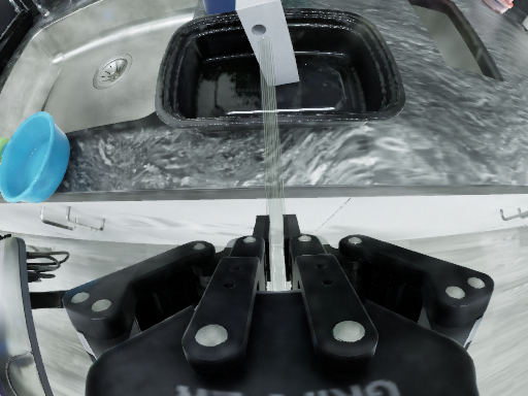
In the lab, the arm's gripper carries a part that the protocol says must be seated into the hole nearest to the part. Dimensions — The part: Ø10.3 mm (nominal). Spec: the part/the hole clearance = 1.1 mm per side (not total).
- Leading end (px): [264, 40]
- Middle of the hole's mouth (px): [258, 30]
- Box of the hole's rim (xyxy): [251, 24, 266, 35]
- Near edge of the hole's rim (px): [258, 24]
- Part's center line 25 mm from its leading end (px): [266, 60]
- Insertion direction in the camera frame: [-0.06, -0.96, 0.26]
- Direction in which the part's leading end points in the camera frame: [-0.04, -0.96, 0.28]
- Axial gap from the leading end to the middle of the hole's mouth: 13.5 mm
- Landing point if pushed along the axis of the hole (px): [263, 31]
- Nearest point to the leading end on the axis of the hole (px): [259, 39]
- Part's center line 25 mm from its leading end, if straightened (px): [266, 61]

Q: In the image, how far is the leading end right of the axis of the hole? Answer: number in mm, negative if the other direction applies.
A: 4.1

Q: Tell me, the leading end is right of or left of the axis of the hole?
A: Right

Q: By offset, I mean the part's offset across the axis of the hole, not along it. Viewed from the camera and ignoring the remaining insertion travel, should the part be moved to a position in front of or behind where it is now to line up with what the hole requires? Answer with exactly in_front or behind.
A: in_front

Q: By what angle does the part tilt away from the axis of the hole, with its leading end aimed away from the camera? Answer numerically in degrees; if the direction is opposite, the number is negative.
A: 1

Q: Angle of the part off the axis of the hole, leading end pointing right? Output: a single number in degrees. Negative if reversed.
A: 1
